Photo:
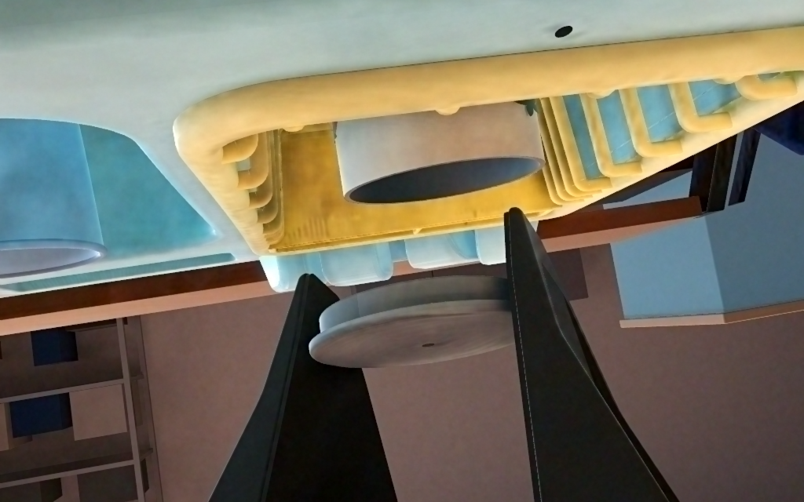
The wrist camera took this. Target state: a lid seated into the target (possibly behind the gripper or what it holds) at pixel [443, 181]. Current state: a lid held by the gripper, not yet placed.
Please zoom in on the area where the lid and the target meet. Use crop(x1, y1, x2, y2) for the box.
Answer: crop(200, 10, 660, 470)
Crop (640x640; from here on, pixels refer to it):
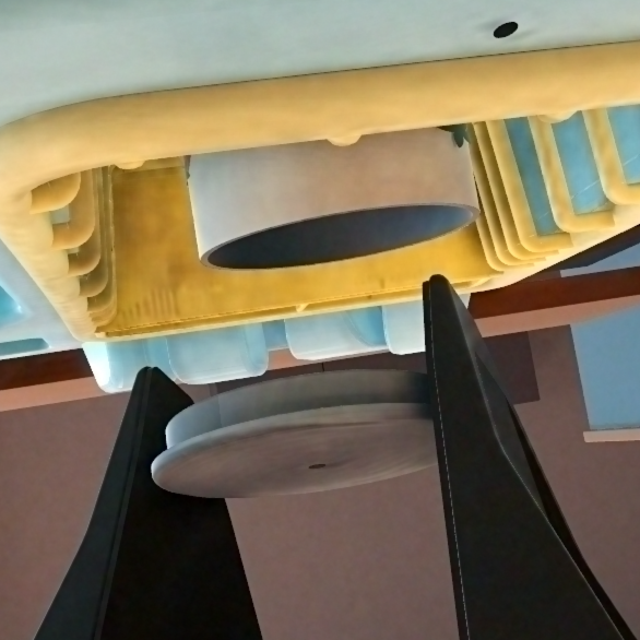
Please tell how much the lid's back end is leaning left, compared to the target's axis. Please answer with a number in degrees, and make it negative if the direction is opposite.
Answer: 0.7
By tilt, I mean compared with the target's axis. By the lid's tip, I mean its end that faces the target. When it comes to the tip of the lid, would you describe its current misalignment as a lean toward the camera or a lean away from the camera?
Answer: Away
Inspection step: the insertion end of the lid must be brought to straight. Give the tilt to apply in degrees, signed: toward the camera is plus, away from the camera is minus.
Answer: 13.4°
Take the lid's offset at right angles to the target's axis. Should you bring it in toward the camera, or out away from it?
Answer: Out away from it
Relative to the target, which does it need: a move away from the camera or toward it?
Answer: away
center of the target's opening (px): (338,238)
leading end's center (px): (309,414)
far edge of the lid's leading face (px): (318,445)
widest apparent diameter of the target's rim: 269 px
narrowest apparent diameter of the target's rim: 50 px
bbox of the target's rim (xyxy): [206, 201, 471, 268]
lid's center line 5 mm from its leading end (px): (314,448)
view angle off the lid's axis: 75.6°
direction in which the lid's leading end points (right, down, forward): [-0.13, -0.94, 0.33]
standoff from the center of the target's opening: 26.8 mm
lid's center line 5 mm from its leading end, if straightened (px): (315,449)
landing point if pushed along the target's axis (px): (280,232)
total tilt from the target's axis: 13.4°
